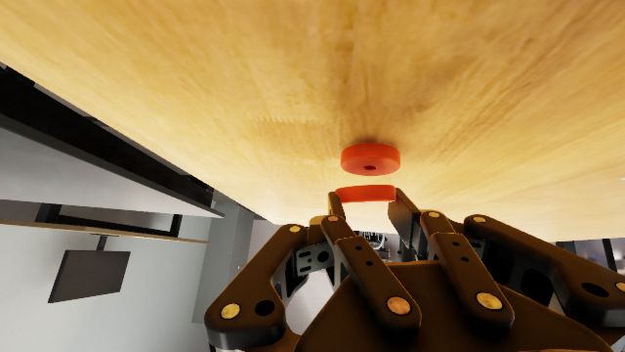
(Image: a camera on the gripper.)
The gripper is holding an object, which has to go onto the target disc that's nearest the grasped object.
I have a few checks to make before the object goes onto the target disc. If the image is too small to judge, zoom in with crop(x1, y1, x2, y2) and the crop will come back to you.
crop(300, 100, 440, 240)
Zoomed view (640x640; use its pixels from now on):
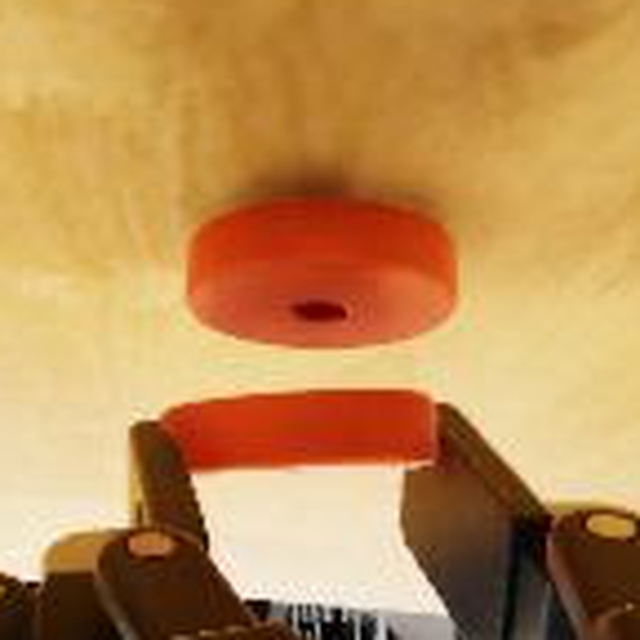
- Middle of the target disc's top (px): [317, 312]
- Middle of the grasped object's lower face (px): [293, 402]
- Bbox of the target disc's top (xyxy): [184, 263, 457, 351]
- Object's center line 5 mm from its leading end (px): [296, 438]
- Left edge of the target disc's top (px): [183, 309]
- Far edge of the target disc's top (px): [315, 352]
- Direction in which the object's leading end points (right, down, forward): [-0.04, -0.99, 0.14]
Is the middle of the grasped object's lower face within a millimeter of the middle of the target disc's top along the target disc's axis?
No
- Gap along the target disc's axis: 13 mm
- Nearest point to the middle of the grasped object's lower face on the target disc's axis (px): [316, 398]
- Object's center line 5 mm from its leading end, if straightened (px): [292, 437]
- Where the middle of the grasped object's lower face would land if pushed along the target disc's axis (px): [296, 316]
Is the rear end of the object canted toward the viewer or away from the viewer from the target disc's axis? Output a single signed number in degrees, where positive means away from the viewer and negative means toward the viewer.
10
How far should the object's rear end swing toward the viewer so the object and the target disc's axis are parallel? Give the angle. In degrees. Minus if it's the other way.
10
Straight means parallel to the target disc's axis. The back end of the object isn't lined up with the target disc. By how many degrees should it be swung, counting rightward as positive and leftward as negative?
-5°
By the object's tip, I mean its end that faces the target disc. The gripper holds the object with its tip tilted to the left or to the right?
The tip is tilted to the left.
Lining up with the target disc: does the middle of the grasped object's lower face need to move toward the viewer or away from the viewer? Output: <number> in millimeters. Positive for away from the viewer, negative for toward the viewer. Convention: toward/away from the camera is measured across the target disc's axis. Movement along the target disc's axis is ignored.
-2
